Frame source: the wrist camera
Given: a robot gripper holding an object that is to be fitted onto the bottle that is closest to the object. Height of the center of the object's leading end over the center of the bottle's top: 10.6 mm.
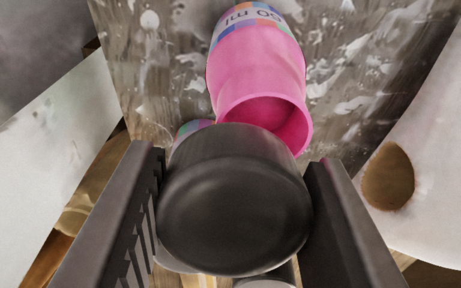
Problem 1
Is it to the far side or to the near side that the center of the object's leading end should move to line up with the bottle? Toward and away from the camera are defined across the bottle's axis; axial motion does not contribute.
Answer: near side
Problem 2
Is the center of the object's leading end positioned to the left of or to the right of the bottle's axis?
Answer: left
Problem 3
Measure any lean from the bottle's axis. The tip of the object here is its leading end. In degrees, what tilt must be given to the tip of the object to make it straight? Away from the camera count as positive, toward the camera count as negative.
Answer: -12°
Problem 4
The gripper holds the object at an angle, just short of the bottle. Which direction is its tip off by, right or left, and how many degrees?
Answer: Left, 2 degrees
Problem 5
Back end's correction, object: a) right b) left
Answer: b
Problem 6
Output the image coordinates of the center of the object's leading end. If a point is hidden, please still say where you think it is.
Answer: [232, 181]
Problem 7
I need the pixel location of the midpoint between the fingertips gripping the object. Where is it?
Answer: [233, 182]
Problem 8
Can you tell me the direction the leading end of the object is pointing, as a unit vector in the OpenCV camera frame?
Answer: [-0.01, -0.46, 0.89]
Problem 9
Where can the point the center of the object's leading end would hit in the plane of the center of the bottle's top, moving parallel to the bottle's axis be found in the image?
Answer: [232, 155]
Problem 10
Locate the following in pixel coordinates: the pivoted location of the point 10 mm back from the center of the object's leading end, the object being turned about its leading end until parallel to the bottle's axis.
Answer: [232, 211]
